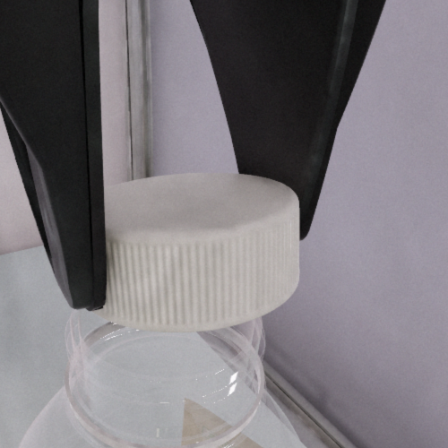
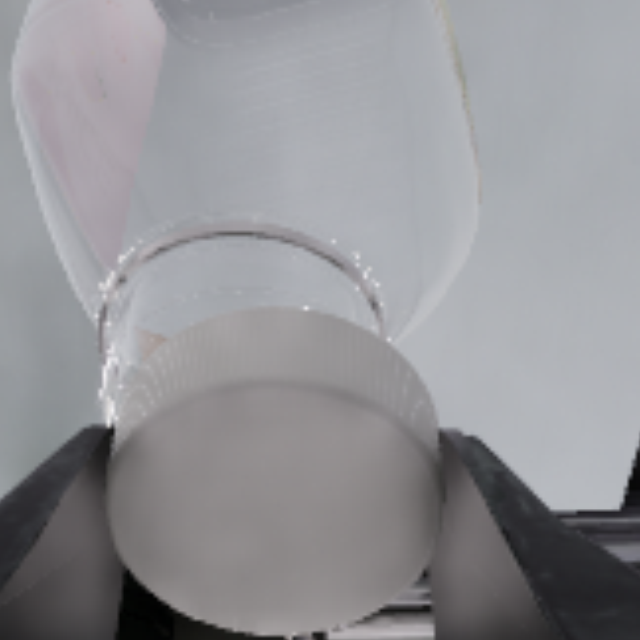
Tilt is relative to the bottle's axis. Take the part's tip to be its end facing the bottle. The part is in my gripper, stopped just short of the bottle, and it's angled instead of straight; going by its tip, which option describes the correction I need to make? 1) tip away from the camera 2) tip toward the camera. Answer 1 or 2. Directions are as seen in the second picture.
2

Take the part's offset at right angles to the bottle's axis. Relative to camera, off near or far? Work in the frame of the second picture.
Near

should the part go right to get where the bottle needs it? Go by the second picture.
no

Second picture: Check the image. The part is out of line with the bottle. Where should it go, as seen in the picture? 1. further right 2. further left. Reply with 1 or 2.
2

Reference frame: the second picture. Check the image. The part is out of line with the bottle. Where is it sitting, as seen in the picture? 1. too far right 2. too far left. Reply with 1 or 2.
1
